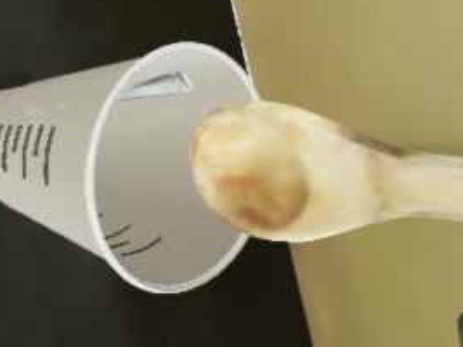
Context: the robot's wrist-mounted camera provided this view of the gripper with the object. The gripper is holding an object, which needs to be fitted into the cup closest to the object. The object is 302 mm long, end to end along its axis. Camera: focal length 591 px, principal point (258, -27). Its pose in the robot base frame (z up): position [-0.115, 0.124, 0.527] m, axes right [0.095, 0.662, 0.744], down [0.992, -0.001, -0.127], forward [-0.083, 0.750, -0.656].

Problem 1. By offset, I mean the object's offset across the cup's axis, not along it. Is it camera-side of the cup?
Yes.
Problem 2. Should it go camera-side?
No.
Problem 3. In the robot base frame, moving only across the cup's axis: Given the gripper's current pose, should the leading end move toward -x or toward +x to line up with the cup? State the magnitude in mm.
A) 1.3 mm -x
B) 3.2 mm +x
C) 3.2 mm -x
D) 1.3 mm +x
D
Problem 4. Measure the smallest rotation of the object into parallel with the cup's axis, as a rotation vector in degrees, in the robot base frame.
[-9, 3, 0]
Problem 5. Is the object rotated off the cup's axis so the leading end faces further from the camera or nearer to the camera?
Further
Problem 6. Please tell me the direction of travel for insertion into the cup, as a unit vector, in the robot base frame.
[0.00, 0.00, -1.00]
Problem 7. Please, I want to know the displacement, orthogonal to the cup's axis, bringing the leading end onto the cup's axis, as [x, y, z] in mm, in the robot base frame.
[1.3, 7.6, 0.0]
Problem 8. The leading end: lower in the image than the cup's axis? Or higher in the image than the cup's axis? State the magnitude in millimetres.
Lower, 1.2 mm
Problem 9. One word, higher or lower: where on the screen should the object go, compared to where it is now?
higher
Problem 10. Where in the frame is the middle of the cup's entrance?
(192, 161)
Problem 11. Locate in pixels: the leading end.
(196, 165)
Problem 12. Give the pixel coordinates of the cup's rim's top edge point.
(208, 49)
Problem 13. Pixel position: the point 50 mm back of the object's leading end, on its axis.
(281, 176)
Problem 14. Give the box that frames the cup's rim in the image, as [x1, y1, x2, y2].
[93, 47, 267, 287]
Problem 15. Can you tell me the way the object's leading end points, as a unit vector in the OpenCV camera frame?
[-0.63, 0.17, 0.76]
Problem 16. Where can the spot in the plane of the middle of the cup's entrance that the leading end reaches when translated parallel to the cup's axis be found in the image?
(178, 162)
